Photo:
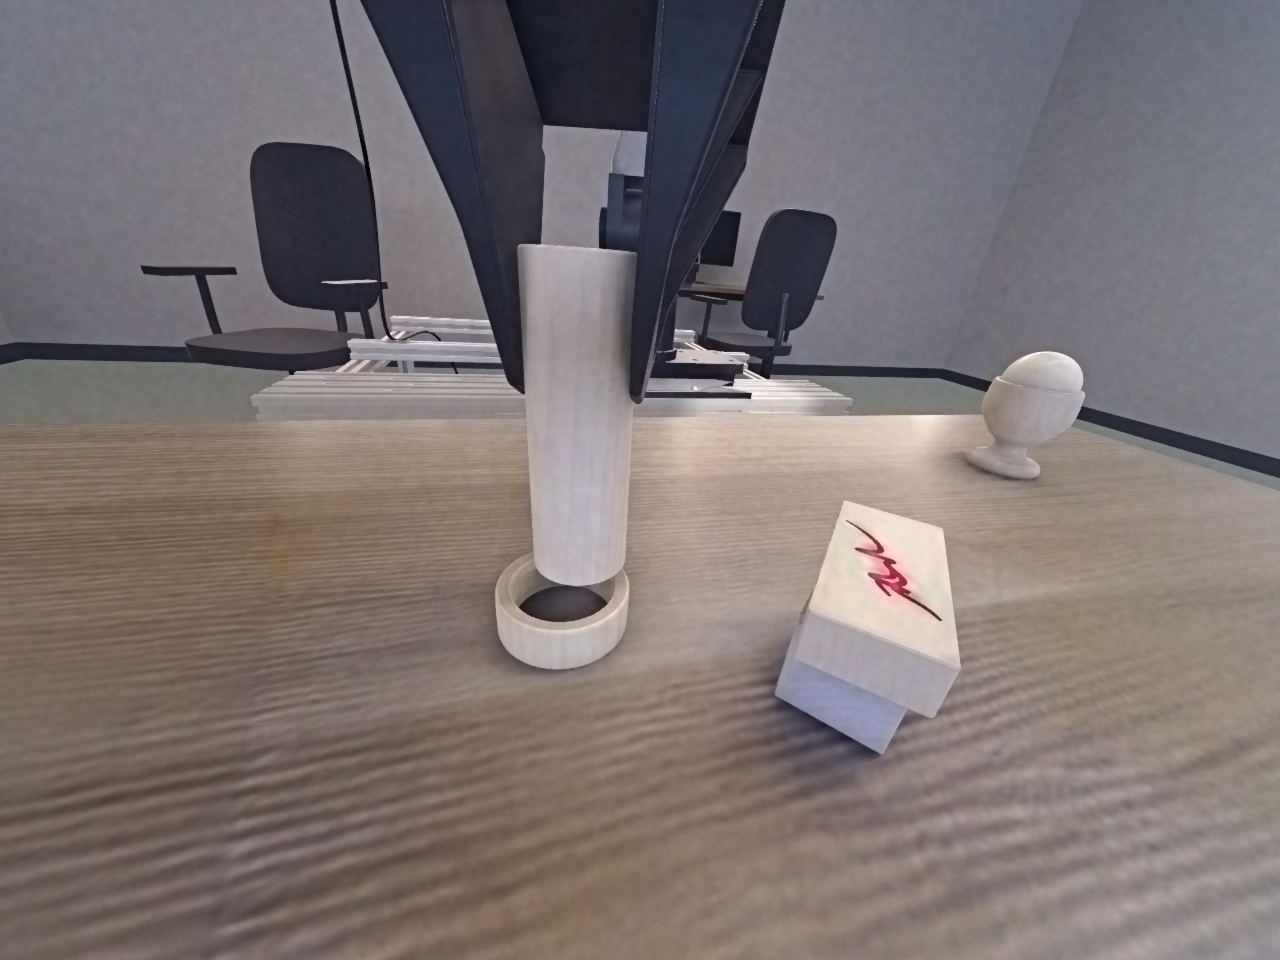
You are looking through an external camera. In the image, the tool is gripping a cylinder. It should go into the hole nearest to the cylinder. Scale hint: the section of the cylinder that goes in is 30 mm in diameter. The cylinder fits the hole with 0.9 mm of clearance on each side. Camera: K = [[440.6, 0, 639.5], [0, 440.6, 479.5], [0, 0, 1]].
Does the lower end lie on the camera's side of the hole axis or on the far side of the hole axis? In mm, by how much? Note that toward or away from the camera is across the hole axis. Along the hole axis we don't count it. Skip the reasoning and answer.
Far side, 8 mm
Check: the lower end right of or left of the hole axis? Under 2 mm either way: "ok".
Right
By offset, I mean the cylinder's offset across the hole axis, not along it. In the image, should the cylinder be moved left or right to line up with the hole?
Left
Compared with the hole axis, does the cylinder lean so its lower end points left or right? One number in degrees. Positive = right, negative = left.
1
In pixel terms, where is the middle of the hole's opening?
x=564, y=582
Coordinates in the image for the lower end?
x=580, y=556
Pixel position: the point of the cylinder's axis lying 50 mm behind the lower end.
x=580, y=412
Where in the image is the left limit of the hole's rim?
x=509, y=583
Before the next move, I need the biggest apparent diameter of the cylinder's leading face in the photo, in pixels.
91 px
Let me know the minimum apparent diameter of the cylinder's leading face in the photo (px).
53 px
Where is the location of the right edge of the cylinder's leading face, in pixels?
x=624, y=555
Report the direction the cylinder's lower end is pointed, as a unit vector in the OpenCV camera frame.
[-0.06, 0.90, 0.43]
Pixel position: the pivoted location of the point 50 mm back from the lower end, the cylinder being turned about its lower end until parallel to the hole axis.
x=583, y=412
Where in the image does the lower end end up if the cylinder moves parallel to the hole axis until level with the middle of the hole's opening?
x=580, y=567
